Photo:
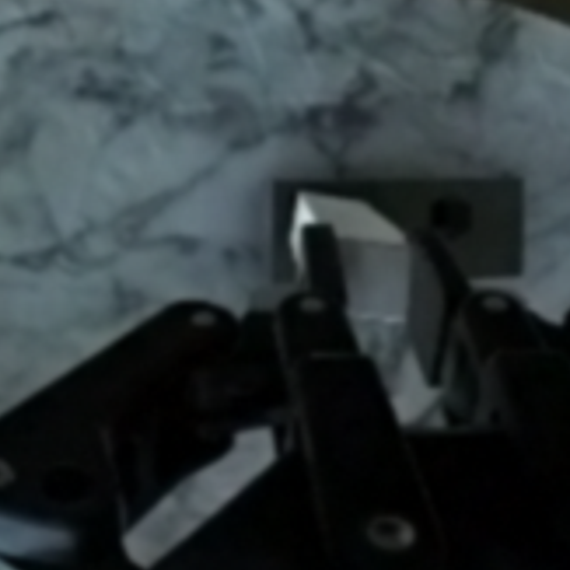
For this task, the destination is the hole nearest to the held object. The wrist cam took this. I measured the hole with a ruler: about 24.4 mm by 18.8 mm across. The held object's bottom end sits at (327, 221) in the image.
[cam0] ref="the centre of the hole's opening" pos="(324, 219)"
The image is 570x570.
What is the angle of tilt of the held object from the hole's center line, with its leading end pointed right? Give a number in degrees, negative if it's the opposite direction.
5.9
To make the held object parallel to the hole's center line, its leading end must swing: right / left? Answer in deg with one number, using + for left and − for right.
5.9
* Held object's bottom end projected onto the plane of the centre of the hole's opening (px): (324, 220)
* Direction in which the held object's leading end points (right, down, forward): [0.04, -0.01, 1.00]
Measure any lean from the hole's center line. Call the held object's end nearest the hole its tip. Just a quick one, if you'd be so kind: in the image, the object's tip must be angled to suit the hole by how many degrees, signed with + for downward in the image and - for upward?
+4.5°
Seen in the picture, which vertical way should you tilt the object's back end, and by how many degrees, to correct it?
Up, 4.5°
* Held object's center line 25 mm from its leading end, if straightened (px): (343, 226)
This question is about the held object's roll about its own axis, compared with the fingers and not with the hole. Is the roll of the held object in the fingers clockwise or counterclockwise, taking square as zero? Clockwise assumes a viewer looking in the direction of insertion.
Clockwise
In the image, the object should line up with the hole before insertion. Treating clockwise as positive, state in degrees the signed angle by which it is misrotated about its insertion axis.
+9.2°
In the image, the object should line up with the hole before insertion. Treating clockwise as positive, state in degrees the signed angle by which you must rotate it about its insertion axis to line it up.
-9.2°
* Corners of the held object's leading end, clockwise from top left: (298, 191), (364, 201), (355, 251), (289, 241)
